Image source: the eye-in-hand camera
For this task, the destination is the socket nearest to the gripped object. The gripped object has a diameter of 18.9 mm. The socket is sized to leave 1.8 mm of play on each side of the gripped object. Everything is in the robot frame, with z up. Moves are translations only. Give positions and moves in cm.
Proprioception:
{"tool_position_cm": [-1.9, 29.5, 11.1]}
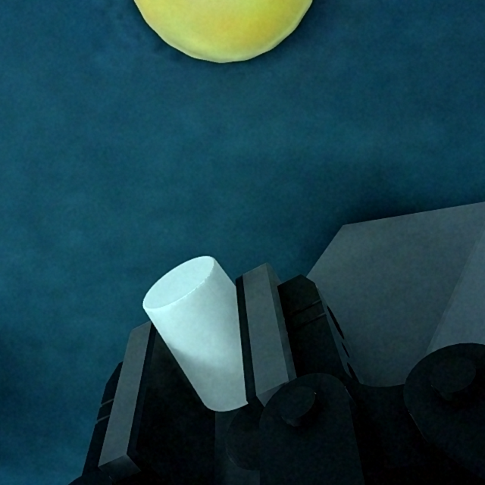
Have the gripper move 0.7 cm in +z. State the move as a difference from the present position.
[0.0, 0.0, 0.7]
